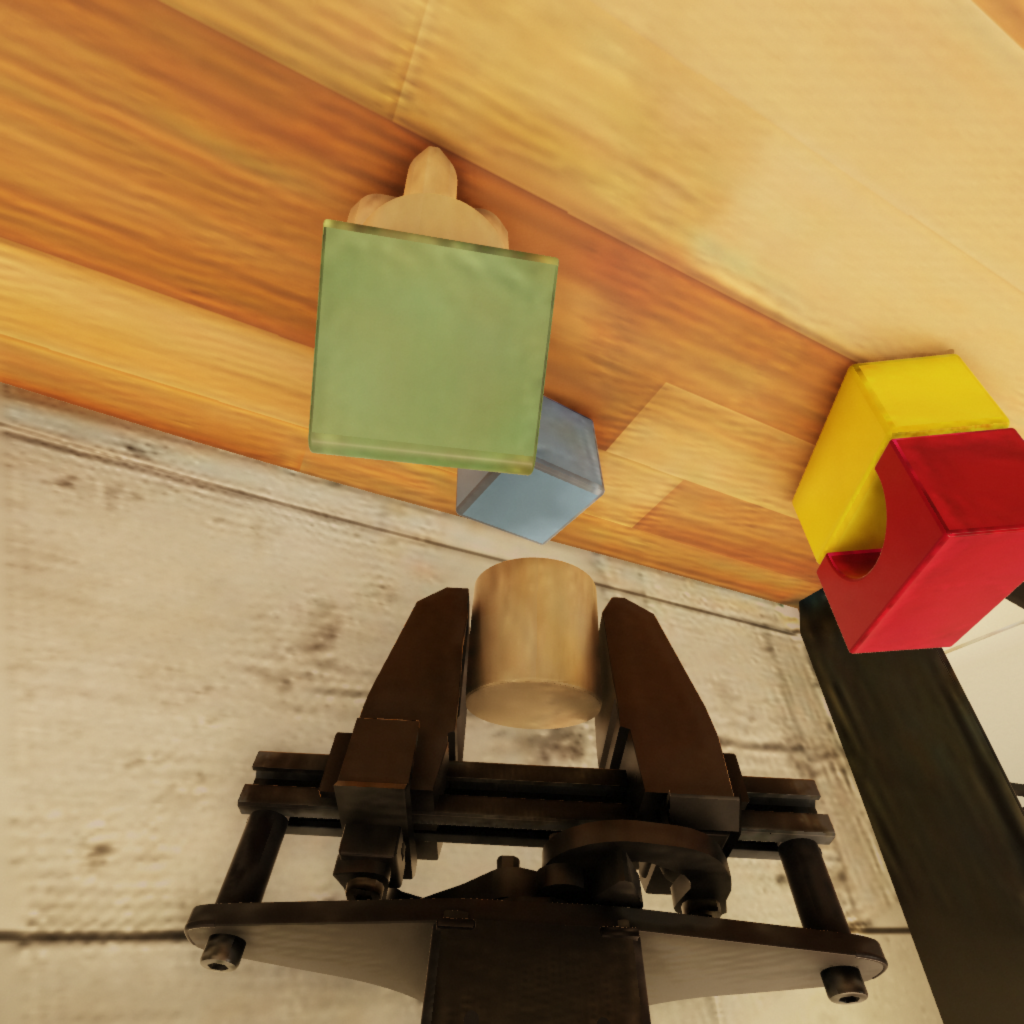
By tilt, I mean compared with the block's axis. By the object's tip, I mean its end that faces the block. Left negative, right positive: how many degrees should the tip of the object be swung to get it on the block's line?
-4°
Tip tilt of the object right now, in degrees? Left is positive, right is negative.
-4°
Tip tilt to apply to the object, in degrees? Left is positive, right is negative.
+4°
